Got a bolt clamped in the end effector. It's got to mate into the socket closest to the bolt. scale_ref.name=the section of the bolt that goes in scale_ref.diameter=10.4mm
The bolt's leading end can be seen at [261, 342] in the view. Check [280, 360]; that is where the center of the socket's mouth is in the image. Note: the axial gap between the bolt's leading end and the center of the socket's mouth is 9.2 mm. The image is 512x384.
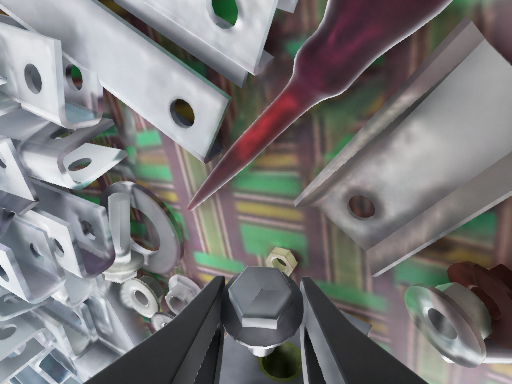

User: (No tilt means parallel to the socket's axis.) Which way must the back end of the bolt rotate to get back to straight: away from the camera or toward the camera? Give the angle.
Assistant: Away from the camera, 16°

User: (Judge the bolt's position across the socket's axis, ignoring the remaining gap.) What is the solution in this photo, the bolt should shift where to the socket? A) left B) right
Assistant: B

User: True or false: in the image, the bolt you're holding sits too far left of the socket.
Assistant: True
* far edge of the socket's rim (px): [281, 343]
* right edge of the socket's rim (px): [300, 361]
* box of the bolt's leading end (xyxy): [246, 328, 276, 357]
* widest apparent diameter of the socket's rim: 39 px
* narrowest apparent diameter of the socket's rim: 34 px
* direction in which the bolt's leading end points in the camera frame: [0.01, 0.71, 0.71]
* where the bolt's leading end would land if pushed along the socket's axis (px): [261, 359]
